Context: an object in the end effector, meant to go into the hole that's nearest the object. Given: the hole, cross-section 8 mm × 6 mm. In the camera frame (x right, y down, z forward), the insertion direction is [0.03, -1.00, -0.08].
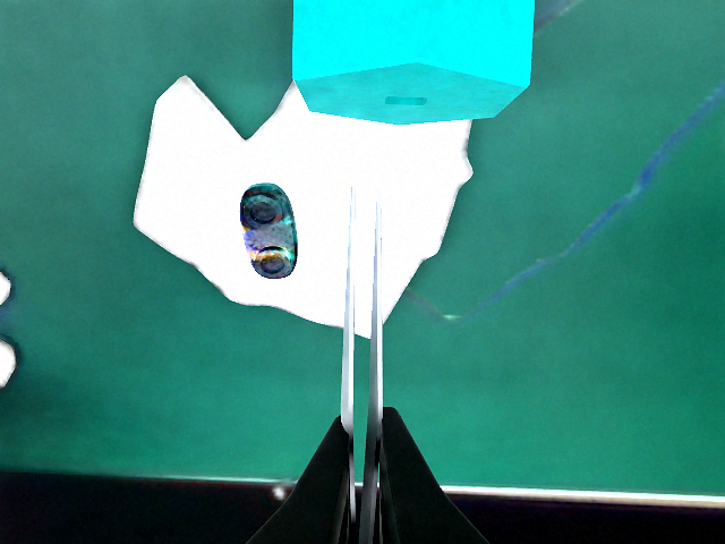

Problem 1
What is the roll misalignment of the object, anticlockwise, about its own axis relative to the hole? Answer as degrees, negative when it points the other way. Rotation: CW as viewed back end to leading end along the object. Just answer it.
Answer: -14
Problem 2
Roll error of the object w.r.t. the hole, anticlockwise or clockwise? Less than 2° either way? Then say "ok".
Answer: clockwise
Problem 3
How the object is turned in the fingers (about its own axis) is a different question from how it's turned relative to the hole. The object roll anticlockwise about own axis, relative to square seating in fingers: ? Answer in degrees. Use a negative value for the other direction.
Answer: -14
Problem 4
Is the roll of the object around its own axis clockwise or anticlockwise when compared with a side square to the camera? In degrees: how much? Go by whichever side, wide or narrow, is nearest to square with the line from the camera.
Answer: 13° clockwise
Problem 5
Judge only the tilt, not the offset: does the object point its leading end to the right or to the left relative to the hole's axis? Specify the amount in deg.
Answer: 0°
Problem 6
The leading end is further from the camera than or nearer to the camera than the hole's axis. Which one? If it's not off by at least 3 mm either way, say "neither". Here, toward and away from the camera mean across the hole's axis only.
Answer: neither
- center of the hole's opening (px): (405,101)
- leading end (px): (366,187)
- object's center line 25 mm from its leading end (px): (363,312)
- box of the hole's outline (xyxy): [384, 96, 428, 105]
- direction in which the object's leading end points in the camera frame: [0.02, -1.00, -0.07]
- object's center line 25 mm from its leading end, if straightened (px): (362,312)
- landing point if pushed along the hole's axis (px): (369,100)
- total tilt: 1°
